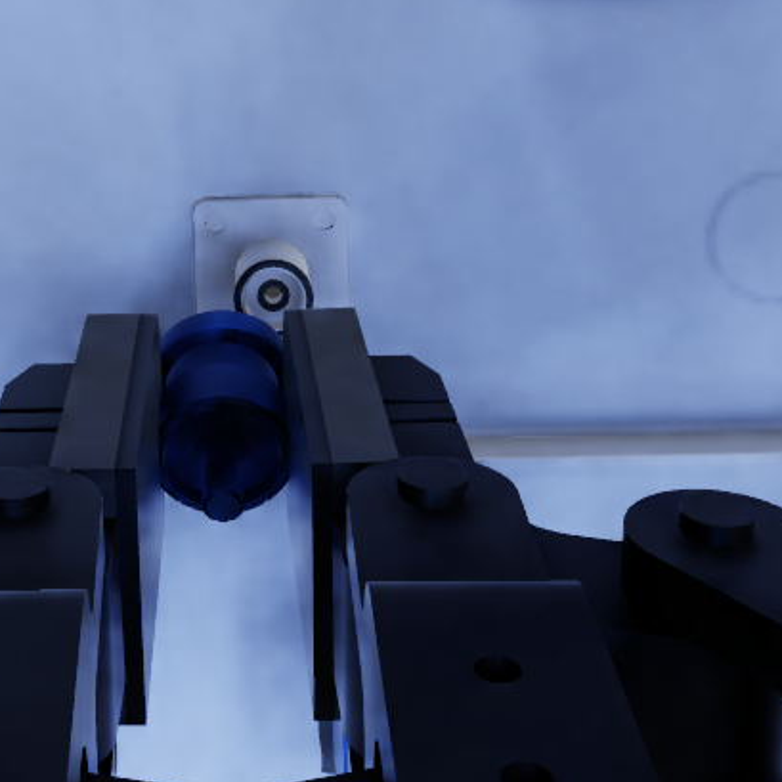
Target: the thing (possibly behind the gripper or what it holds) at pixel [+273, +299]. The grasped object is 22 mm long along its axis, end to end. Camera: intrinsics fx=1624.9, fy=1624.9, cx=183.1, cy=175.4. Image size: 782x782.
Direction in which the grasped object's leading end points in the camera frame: [0.02, -0.45, 0.89]
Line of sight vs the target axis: 11°
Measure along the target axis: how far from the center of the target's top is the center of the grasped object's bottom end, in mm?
Can't tell exactly from nearly end-on: about 0 to 18 mm. A side view would settle it.
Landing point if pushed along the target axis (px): (222, 356)
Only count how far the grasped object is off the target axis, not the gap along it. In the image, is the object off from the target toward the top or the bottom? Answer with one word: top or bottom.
bottom
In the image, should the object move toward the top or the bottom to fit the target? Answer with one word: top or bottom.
top
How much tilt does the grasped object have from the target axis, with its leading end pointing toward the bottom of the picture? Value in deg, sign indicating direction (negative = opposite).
-20
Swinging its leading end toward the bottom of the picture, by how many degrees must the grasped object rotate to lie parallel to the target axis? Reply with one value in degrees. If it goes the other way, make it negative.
20
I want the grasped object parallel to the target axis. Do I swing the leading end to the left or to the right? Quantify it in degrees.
Right, 1°
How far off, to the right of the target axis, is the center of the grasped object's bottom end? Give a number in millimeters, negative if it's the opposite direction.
-5.4
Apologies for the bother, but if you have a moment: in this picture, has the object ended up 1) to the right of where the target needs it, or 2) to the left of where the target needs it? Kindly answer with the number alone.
2
